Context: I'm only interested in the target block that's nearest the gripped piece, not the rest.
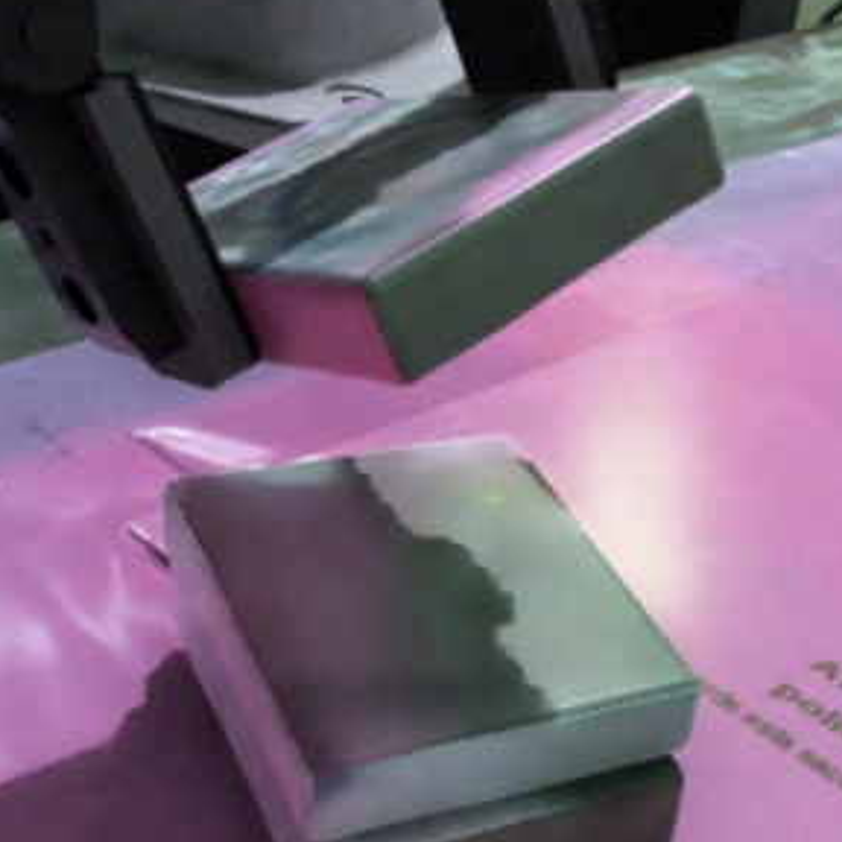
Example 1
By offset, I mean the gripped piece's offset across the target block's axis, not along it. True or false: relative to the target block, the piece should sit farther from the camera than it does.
False
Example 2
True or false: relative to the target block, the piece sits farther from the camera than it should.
True
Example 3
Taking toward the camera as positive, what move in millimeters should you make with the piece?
7.5 mm
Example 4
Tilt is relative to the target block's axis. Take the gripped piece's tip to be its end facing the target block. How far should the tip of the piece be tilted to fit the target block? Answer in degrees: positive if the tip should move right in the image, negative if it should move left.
-27°
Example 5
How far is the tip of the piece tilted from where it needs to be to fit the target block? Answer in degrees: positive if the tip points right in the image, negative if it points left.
+27°
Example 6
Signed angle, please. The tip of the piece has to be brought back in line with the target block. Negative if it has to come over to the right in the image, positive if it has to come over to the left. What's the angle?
27°
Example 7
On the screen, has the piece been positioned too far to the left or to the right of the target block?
It has been positioned too far to the left.
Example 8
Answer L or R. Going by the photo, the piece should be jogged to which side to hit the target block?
R
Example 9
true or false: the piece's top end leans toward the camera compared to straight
false
